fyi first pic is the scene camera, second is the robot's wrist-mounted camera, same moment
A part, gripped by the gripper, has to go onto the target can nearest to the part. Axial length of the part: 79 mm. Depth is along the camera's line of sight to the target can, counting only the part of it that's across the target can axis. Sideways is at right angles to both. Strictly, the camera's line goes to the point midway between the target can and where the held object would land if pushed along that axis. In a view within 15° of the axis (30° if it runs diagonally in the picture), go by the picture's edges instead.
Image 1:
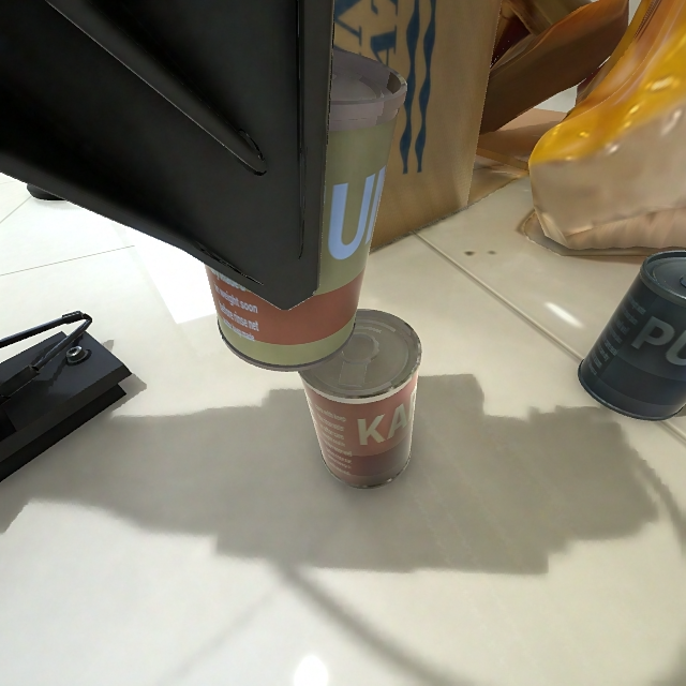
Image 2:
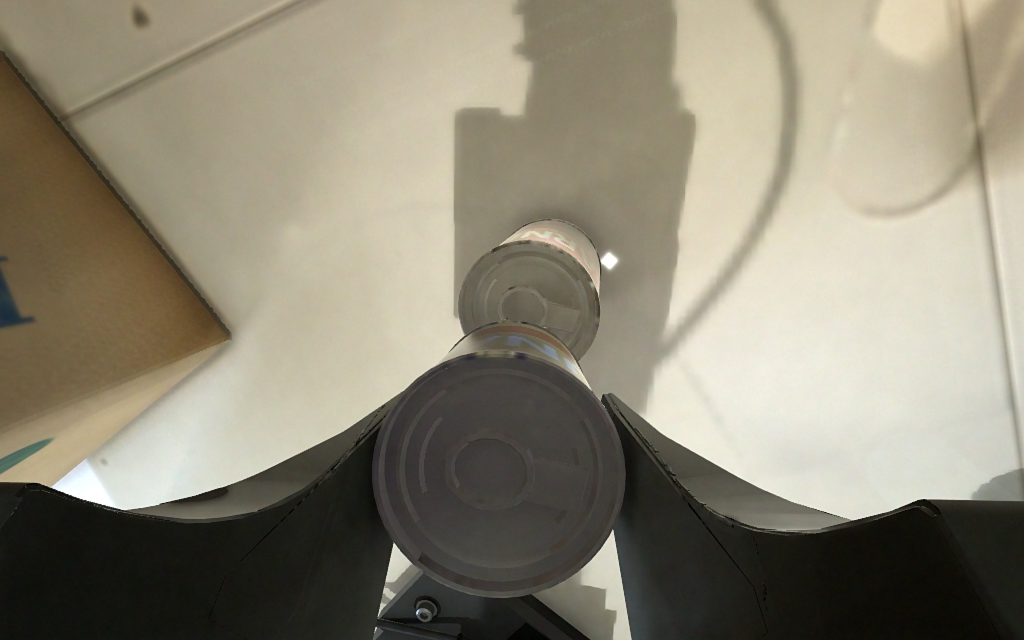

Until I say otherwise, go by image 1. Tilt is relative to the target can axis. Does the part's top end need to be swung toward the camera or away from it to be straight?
The top end needs to be swung away from the camera.
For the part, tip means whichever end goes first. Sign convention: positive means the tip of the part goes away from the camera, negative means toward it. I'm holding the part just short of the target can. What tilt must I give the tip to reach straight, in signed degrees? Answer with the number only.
-9
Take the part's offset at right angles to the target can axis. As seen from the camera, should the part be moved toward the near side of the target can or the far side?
near
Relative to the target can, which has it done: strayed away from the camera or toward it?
away
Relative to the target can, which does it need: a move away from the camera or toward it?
toward
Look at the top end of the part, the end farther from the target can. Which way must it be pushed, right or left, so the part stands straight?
Left
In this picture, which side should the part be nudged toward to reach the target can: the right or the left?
It should be nudged toward the right.
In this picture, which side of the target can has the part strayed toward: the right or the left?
It has strayed toward the left.
